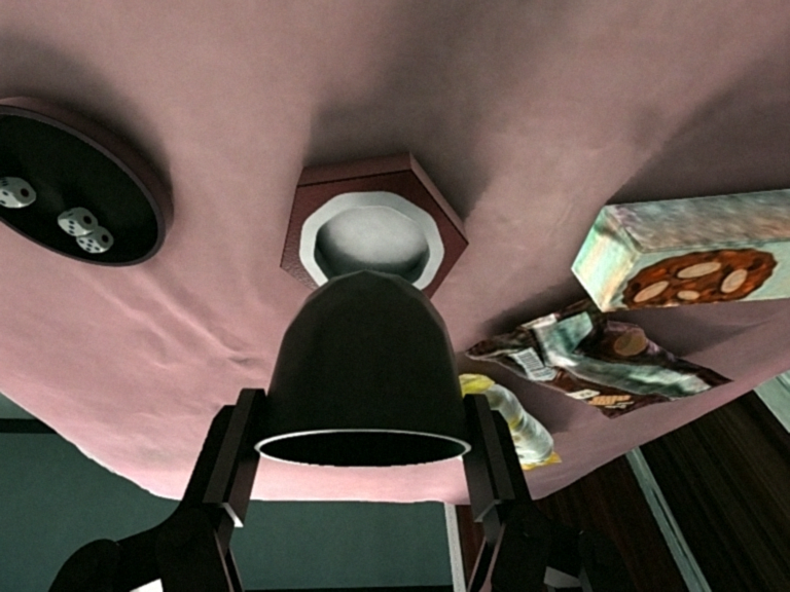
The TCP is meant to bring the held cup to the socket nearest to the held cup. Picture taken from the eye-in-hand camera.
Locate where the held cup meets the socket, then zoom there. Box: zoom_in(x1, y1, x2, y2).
zoom_in(220, 180, 600, 560)
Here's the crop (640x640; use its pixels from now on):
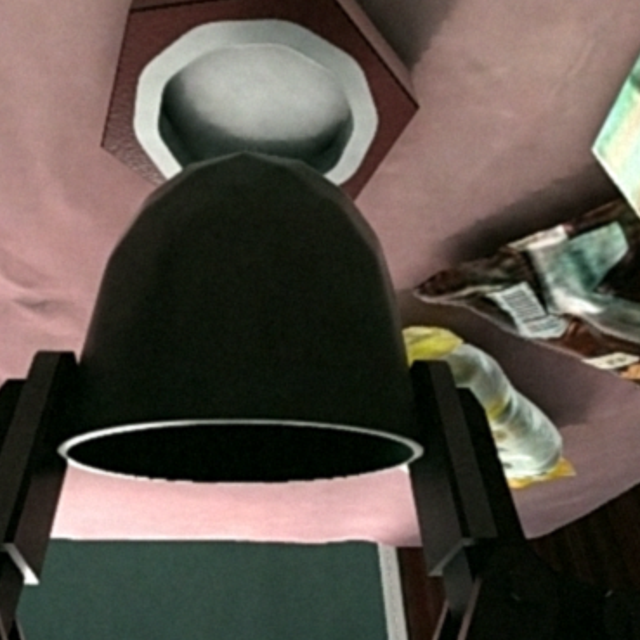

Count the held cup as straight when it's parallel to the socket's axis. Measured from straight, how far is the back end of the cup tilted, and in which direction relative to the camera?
10°, away from the camera
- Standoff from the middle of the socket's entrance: 31 mm
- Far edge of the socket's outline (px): [253, 196]
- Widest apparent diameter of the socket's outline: 196 px
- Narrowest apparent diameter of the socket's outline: 152 px

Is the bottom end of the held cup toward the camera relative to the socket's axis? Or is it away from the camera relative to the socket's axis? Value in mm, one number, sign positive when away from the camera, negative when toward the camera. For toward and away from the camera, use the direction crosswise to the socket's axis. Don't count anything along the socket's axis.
1

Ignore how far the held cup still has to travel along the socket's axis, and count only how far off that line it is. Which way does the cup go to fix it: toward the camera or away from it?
Toward the camera, 1 mm.
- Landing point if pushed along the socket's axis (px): [256, 131]
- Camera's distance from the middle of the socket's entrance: 18.2 cm
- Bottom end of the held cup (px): [253, 199]
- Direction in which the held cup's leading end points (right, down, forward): [-0.01, -0.83, 0.56]
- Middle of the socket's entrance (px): [256, 128]
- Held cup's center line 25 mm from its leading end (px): [250, 279]
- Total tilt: 10°
